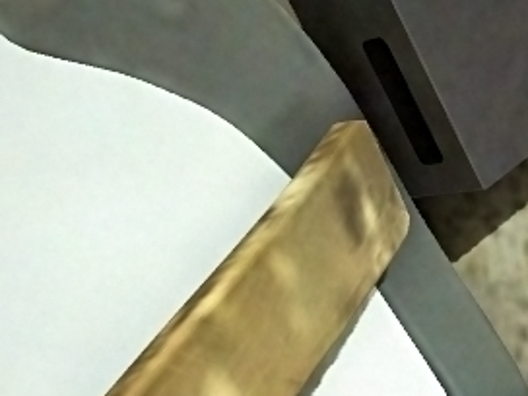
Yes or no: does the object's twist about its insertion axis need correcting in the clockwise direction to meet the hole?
No
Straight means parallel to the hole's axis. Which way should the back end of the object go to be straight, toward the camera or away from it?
Away from the camera, by 24°.
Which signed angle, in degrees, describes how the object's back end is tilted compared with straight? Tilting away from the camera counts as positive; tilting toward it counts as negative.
-24°
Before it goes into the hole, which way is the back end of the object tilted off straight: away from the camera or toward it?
The back end is tilted 24° toward the camera.
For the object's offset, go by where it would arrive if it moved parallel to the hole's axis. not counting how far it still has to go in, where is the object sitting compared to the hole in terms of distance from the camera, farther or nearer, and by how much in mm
farther, 3.3 mm
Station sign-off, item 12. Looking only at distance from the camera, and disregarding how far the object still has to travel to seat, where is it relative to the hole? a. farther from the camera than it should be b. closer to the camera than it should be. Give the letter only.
a
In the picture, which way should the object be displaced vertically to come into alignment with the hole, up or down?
Up
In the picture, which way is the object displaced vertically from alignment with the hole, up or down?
Down
